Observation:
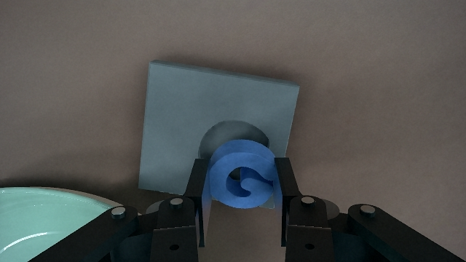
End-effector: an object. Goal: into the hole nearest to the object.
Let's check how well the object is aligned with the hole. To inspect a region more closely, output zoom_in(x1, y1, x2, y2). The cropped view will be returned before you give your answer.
zoom_in(150, 60, 330, 240)
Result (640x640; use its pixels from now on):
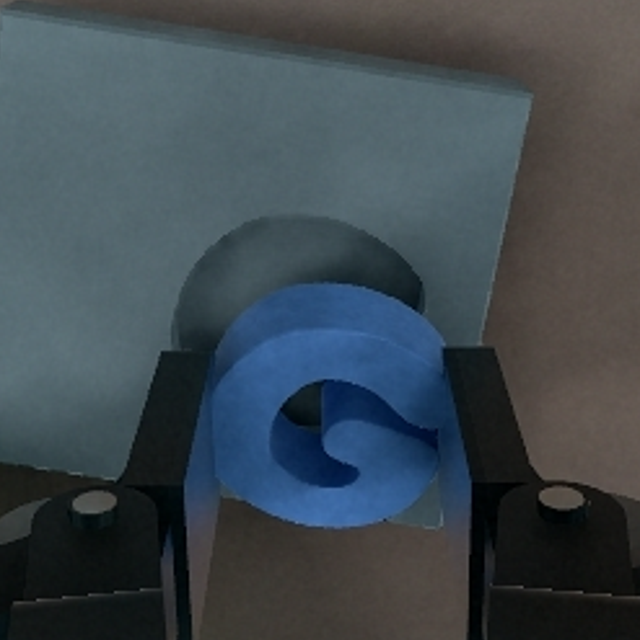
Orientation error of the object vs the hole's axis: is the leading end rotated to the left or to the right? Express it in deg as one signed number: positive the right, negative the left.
-1.0
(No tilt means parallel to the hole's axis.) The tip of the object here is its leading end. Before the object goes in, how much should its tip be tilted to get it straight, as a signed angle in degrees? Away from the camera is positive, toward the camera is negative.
+11.7°
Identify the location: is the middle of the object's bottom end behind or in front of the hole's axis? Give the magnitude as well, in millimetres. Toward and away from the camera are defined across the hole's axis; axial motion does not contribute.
Behind, 4.2 mm
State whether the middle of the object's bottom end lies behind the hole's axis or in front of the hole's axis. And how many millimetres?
Behind, 4.2 mm
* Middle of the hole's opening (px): x=298, y=329
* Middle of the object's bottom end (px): x=327, y=377
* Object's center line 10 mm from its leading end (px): x=328, y=421
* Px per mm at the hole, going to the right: 7.2
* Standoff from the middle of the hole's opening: 6.9 mm
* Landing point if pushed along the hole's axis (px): x=327, y=359
